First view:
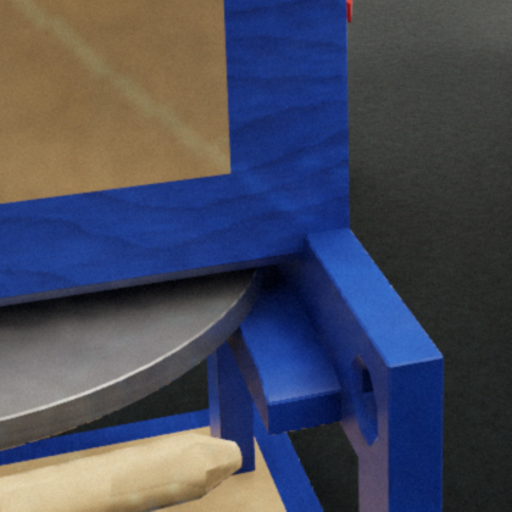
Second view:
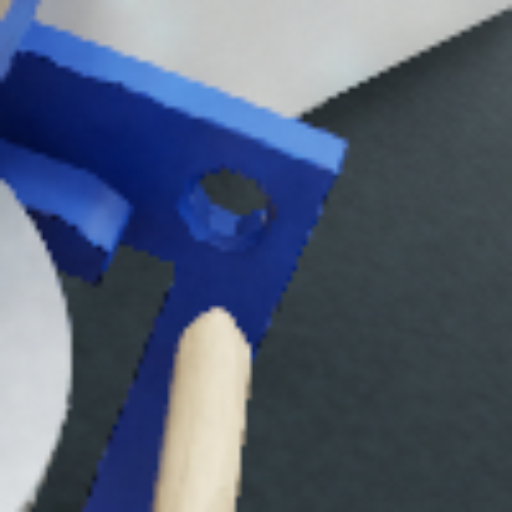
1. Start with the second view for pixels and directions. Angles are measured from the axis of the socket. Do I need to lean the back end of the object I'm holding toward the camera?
No.
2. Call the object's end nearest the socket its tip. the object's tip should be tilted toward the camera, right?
yes
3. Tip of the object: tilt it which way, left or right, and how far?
8° to the right
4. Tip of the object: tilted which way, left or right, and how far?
8° to the left
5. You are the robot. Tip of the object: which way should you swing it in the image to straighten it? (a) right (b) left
a
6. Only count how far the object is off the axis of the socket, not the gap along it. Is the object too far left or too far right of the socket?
right
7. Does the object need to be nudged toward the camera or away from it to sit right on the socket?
Toward it
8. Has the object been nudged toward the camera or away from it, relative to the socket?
Away from it
